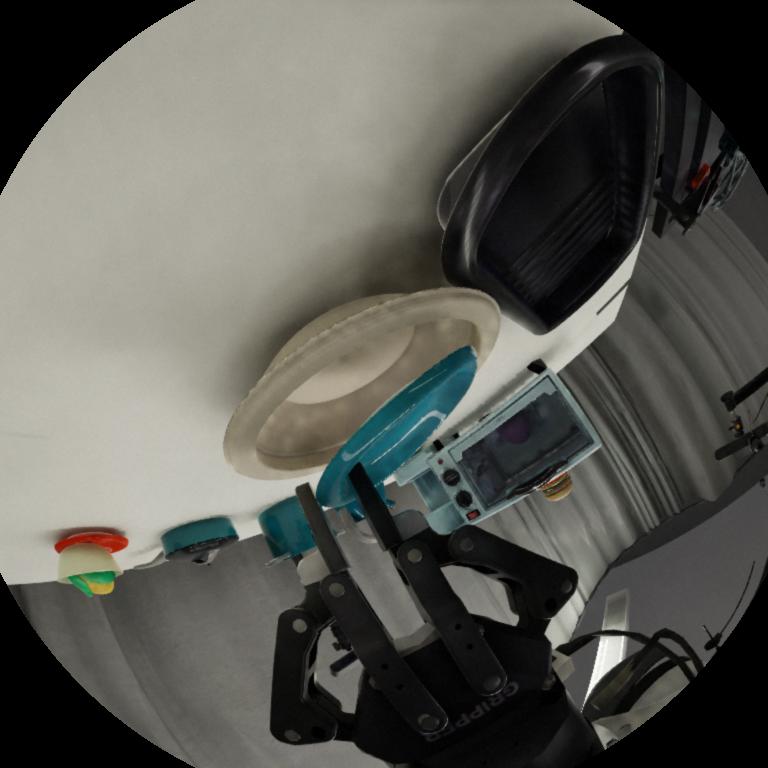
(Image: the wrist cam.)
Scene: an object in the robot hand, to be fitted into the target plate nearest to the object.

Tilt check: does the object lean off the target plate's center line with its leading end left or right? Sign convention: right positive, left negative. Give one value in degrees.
-13

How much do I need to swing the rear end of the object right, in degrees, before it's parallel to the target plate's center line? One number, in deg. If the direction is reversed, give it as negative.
-13

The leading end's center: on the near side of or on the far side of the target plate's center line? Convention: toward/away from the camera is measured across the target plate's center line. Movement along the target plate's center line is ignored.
Near side

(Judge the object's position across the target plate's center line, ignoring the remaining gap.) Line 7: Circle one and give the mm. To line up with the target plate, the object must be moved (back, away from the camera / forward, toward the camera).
Back, away from the camera, 13 mm

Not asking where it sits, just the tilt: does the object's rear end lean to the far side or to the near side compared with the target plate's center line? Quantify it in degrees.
Near side, 1°

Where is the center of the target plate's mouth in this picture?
[382, 410]

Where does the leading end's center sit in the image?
[391, 421]

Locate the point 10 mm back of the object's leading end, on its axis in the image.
[406, 436]

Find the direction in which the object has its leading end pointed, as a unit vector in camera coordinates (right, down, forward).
[-0.67, -0.64, 0.37]

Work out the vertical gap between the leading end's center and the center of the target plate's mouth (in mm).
11 mm

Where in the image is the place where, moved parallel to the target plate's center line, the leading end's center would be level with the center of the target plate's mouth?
[379, 402]
